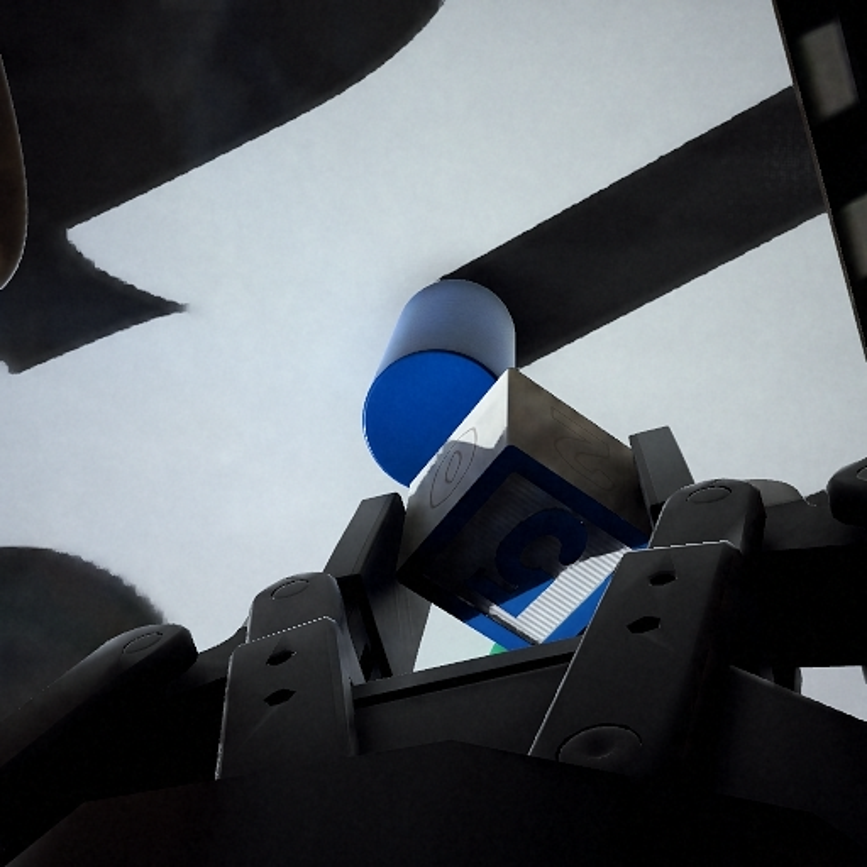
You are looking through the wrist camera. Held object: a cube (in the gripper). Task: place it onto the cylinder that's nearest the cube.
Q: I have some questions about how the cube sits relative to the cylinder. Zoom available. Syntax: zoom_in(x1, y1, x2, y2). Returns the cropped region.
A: zoom_in(250, 100, 780, 630)
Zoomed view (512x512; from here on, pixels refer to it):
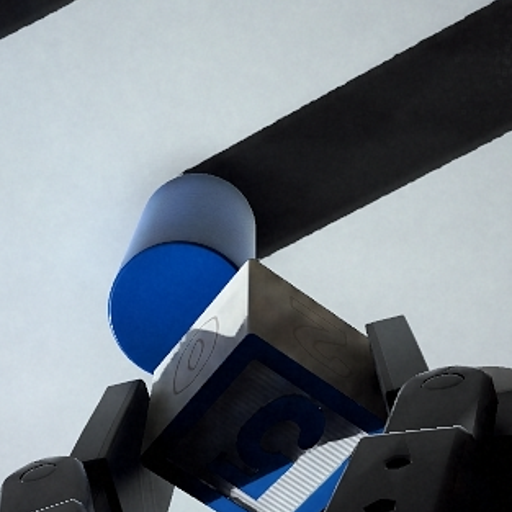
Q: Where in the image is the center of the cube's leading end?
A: (264, 359)
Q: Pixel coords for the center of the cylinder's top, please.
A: (180, 313)
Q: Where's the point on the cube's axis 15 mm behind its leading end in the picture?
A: (265, 400)
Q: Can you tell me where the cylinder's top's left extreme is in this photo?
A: (106, 308)
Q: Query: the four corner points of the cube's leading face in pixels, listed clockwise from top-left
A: (252, 254), (379, 345), (275, 454), (152, 372)
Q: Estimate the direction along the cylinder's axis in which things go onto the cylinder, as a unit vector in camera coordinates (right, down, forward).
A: [0.07, -0.35, 0.93]
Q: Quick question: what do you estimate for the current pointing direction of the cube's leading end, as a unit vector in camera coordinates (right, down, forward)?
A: [0.06, -0.44, 0.90]
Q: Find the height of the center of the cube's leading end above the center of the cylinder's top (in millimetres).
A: 15.1
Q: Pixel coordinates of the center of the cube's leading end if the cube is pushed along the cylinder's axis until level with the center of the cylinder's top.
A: (263, 329)
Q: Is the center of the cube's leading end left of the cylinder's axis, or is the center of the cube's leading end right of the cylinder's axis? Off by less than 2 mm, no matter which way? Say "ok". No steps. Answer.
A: right
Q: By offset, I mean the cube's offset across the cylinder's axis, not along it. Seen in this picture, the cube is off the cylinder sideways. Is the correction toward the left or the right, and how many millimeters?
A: Toward the left, 16.5 mm
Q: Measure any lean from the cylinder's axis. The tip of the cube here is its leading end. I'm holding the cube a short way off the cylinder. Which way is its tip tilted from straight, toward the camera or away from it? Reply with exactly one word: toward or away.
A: toward
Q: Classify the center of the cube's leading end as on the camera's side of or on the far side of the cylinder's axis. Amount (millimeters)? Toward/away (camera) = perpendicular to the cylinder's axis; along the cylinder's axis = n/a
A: 2.1 mm to the far side
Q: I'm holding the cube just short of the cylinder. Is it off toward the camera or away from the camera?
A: It's off away from the camera.
